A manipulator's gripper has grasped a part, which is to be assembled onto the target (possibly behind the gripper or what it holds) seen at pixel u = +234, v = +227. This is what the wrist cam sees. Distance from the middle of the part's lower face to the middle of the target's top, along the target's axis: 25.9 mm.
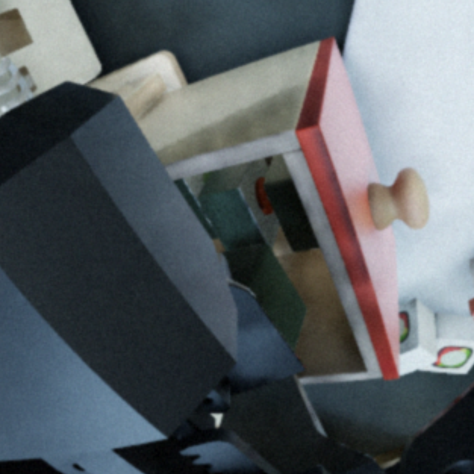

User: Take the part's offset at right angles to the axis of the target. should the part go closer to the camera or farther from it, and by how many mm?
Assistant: closer to the camera, 1.7 mm

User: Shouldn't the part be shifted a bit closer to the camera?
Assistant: Yes

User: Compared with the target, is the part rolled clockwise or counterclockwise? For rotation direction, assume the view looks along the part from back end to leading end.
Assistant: counterclockwise

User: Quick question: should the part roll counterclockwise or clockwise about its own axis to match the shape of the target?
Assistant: clockwise

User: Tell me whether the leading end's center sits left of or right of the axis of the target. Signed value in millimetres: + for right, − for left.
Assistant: 13.8

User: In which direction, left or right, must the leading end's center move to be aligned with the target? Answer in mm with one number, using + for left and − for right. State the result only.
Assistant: 13.8

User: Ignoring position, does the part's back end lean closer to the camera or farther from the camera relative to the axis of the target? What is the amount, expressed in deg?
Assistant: farther, 2 deg

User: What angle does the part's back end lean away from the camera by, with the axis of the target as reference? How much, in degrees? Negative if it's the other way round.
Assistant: 2
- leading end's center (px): [249, 282]
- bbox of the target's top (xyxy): [195, 188, 272, 260]
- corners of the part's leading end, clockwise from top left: [190, 255], [269, 240], [309, 308], [233, 315]
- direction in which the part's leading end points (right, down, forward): [0.33, -0.48, 0.81]
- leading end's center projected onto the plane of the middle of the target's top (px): [263, 240]
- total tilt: 5 deg
